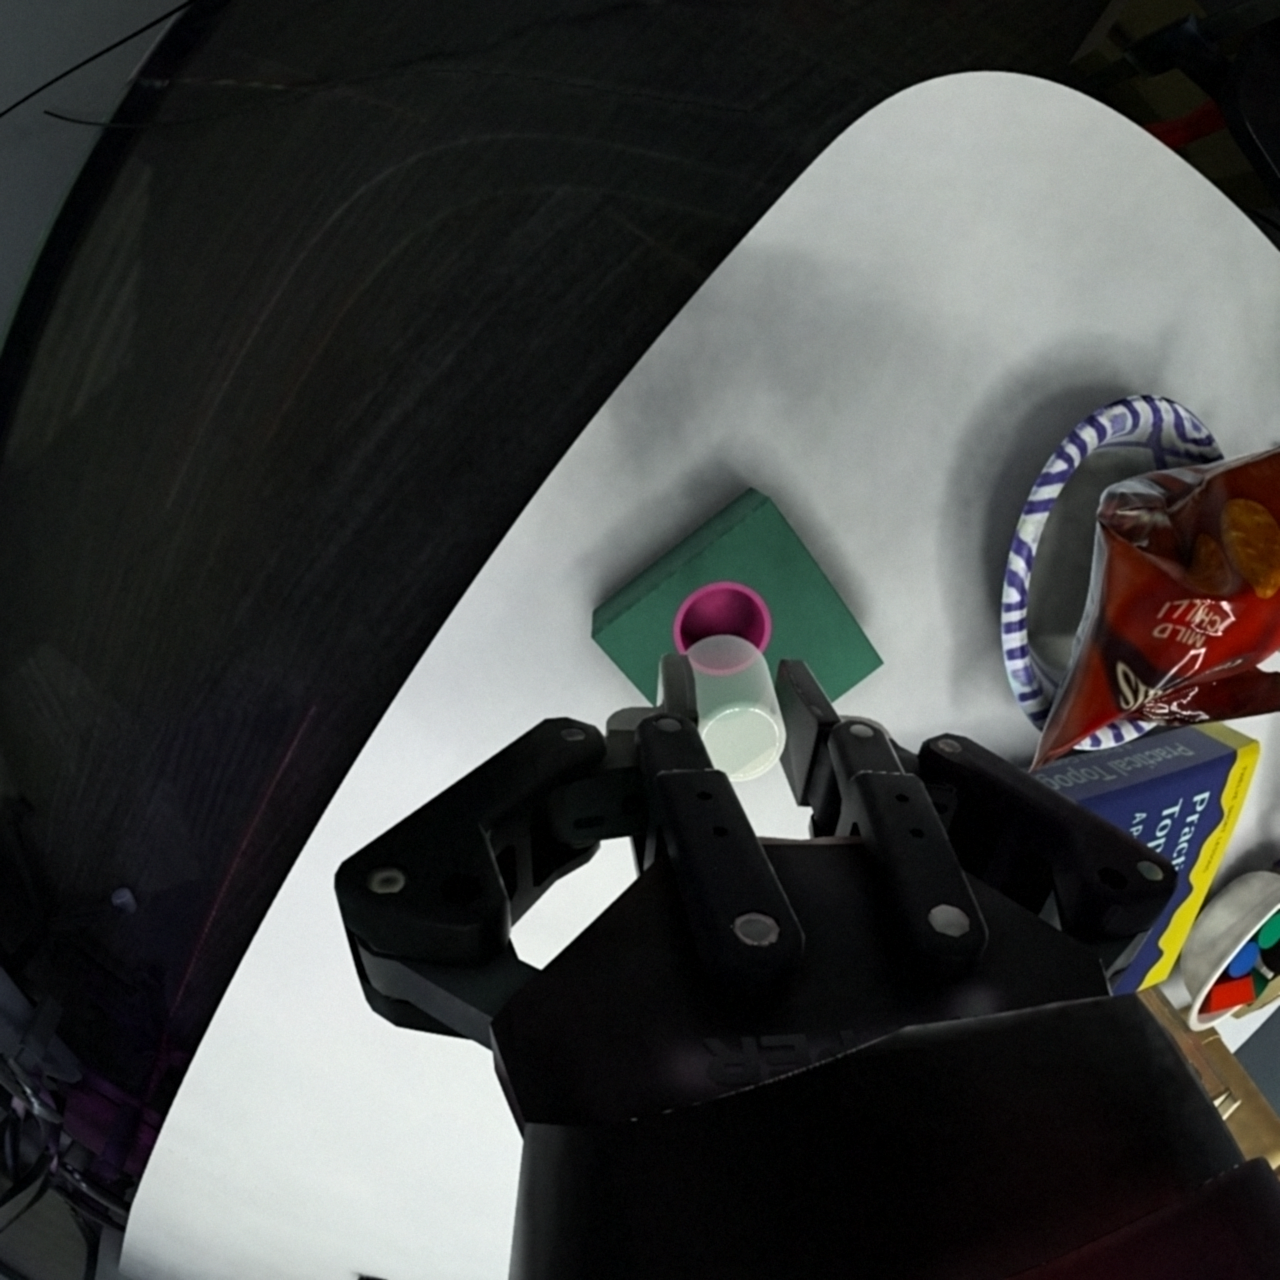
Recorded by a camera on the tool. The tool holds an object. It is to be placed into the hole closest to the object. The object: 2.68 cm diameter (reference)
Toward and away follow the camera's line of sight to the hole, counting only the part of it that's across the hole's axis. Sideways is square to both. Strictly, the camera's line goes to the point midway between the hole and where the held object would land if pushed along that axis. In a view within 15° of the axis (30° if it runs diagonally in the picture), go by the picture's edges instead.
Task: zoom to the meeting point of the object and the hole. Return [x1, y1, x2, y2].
[520, 540, 790, 810]
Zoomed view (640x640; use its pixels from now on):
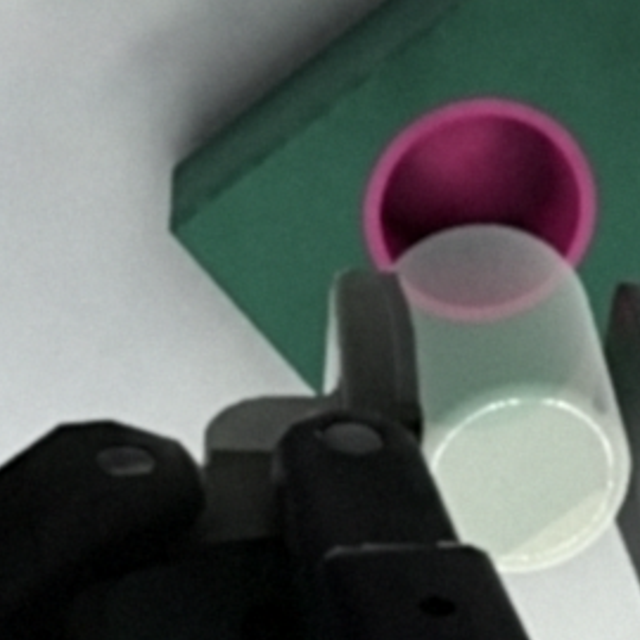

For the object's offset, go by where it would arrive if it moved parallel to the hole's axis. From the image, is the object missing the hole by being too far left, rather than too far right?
Yes

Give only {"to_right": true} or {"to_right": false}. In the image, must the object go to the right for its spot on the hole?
{"to_right": true}

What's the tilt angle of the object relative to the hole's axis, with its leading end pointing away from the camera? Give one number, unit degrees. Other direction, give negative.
-0.3
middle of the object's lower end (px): (477, 330)
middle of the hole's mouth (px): (481, 213)
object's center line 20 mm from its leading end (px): (500, 410)
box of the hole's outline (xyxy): [379, 114, 580, 307]
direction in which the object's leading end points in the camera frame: [-0.01, -0.37, 0.93]
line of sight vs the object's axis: 26.3°
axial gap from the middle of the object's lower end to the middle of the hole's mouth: 36.0 mm
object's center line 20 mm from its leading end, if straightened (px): (508, 405)
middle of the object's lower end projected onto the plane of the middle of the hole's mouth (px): (434, 226)
